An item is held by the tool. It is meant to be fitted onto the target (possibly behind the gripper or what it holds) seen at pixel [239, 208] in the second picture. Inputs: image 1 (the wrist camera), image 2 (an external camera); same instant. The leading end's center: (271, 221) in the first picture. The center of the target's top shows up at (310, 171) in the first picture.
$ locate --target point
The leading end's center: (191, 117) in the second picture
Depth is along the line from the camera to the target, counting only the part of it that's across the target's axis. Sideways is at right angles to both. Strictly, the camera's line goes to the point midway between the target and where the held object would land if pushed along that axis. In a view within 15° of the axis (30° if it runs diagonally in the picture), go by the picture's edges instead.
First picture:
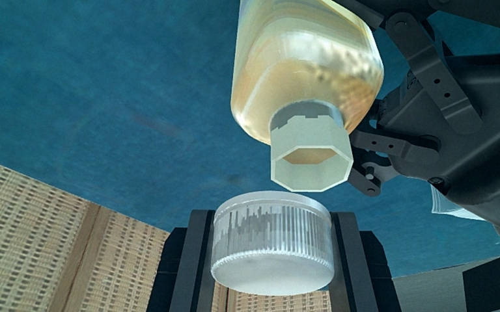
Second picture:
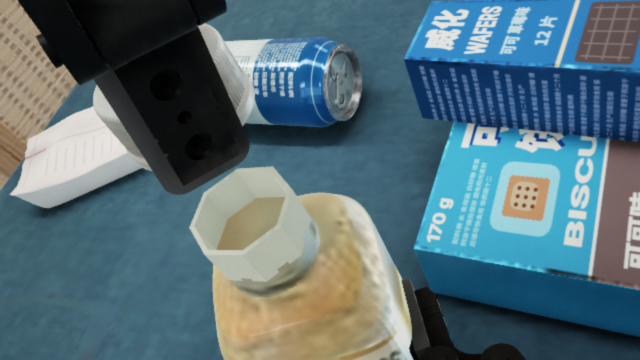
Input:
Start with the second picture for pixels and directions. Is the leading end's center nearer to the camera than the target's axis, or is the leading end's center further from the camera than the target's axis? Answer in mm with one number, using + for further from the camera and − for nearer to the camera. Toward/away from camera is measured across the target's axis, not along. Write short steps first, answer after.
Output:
The second picture: leading end at (191, 117), target at (239, 208)
The first picture: leading end at (271, 221), target at (310, 171)
Let g be the gap along the axis, d the offset away from the second picture's camera, and s the offset to the right in the second picture
s ≈ 4.9 mm
In the second picture it looks 26.5 mm out along the axis: 0.73 g + 0.69 d - 0.01 s = 26.5
In the first picture it looks -13.4 mm across the axis (right is positive): -0.99 d + 0.13 s = -13.4
Solving: g = 23.0 mm, d = 14.2 mm
Final answer: 14.2
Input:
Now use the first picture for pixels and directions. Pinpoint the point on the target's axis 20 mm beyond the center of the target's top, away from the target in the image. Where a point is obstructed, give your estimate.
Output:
(314, 219)
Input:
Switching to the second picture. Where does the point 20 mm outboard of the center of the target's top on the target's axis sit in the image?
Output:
(202, 163)
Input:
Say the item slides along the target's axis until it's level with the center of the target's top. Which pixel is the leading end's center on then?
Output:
(232, 171)
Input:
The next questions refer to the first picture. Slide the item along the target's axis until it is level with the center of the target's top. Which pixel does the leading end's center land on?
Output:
(271, 163)
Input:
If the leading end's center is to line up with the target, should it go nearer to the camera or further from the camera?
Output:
Further
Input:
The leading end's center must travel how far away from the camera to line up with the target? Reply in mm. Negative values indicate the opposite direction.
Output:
5.7
